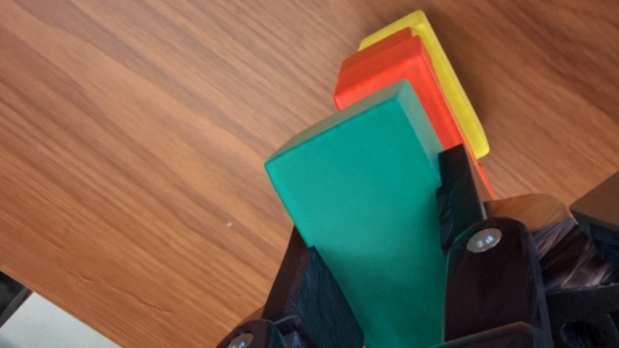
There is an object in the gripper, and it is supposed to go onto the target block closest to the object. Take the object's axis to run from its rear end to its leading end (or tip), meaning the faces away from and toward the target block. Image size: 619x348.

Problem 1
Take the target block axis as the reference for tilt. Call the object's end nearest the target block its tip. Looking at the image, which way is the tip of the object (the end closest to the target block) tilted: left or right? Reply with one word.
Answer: right
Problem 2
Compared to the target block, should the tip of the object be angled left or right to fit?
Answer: Left.
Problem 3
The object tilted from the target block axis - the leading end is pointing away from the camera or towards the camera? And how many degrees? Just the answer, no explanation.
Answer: away, 8°
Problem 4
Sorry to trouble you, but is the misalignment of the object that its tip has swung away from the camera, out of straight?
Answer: Yes
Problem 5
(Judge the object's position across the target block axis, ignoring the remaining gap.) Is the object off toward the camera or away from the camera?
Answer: toward the camera
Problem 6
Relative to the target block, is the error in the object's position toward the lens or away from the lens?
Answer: Toward the lens
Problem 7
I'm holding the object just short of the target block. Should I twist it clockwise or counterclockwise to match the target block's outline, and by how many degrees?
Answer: Clockwise, 2 degrees.
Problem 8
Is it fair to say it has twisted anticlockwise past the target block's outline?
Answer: Yes
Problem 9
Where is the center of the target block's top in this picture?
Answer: (419, 163)
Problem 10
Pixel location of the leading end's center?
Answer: (410, 215)
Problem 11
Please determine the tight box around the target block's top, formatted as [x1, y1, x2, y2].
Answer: [327, 52, 504, 259]
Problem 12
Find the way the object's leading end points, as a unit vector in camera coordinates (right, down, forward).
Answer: [0.14, -0.24, 0.96]
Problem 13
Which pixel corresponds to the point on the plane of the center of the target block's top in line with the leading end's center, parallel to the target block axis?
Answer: (409, 153)
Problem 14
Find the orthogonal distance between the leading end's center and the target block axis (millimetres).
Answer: 4 mm
